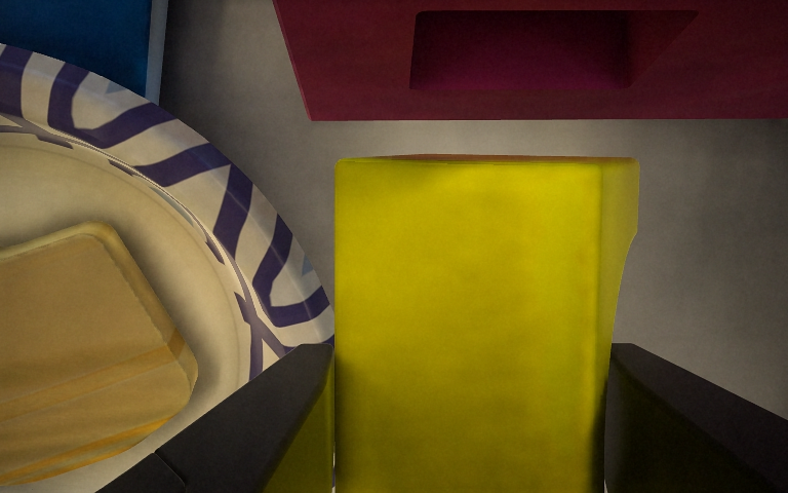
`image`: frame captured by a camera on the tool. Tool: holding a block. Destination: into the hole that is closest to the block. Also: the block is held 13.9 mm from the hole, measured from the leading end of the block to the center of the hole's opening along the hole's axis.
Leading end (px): (496, 157)
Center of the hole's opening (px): (536, 55)
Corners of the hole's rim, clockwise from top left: (416, 10), (703, 9), (627, 89), (407, 90)
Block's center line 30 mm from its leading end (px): (491, 402)
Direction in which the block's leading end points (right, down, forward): [0.01, -0.99, -0.13]
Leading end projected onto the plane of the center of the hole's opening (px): (494, 43)
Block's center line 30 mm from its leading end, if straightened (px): (502, 414)
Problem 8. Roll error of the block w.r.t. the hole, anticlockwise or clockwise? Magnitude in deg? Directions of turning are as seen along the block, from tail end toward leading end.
Anticlockwise, 24°
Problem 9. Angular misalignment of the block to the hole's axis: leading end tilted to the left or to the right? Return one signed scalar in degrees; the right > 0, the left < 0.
3
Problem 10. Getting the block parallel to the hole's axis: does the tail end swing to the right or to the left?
Right
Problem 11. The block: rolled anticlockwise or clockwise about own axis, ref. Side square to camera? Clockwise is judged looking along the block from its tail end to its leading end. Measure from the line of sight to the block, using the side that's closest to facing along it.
Anticlockwise
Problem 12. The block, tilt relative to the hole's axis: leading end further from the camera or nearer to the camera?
Nearer
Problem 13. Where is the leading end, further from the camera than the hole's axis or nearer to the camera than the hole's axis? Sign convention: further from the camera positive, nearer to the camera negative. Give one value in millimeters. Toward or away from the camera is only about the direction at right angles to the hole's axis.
-5.2
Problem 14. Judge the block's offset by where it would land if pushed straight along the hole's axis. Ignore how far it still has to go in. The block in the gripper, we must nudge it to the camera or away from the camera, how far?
Away from the camera, 5.2 mm.
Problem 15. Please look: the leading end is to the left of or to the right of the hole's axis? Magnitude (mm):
Left, 5.1 mm
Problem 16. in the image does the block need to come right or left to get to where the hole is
right
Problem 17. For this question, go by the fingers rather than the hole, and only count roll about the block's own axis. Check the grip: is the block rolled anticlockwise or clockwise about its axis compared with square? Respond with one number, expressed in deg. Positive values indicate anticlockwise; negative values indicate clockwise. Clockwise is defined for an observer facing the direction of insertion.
23
